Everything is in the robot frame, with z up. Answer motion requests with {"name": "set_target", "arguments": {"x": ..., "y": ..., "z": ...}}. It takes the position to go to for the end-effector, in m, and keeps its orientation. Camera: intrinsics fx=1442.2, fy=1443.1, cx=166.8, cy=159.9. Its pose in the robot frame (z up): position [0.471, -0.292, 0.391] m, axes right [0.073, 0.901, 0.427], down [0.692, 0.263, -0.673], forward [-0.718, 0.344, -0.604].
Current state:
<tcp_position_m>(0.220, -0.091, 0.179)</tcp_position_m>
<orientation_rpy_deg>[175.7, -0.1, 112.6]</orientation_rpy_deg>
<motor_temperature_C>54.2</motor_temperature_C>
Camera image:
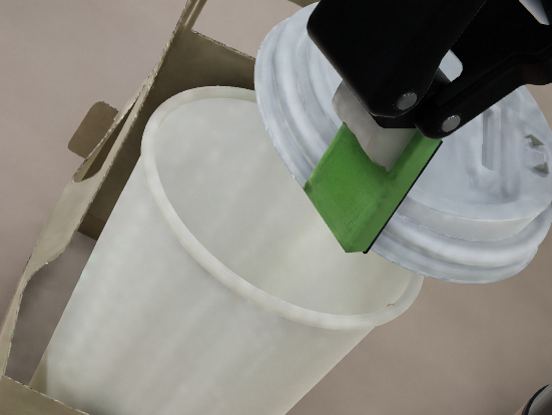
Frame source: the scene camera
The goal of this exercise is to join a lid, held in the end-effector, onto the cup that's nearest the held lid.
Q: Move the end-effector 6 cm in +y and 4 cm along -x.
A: {"name": "set_target", "arguments": {"x": 0.180, "y": -0.031, "z": 0.179}}

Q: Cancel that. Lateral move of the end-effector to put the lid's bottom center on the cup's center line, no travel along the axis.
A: {"name": "set_target", "arguments": {"x": 0.216, "y": -0.107, "z": 0.179}}
